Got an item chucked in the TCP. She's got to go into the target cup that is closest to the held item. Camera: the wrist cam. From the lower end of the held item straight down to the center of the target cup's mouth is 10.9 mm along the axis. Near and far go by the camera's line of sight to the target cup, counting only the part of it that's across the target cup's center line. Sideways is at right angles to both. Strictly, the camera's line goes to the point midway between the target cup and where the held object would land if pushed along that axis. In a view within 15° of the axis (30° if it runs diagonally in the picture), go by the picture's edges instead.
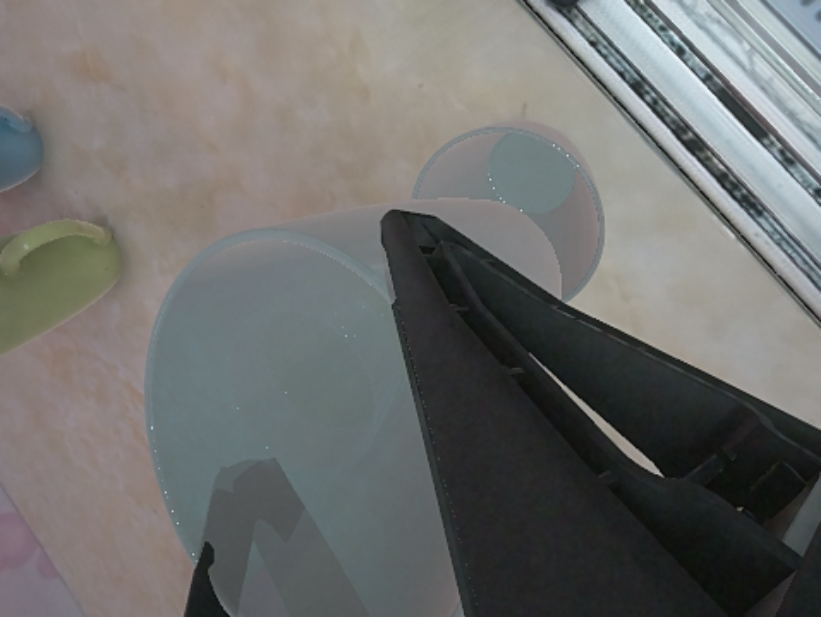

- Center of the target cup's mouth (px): [501, 224]
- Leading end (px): [487, 272]
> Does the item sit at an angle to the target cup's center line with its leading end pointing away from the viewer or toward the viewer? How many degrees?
Away, 2°
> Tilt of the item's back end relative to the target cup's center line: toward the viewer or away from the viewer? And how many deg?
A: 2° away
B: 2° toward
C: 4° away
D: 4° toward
B
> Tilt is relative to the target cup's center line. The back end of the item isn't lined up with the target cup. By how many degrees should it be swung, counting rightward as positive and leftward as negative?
+10°
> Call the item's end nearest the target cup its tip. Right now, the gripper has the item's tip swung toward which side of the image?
Right
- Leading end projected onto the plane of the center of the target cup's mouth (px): [492, 262]
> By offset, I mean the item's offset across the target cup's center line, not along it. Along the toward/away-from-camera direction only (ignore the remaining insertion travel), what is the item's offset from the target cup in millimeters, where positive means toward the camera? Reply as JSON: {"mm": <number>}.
{"mm": -16}
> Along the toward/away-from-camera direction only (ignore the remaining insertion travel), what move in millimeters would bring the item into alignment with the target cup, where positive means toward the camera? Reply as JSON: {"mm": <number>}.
{"mm": 16}
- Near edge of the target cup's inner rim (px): [543, 142]
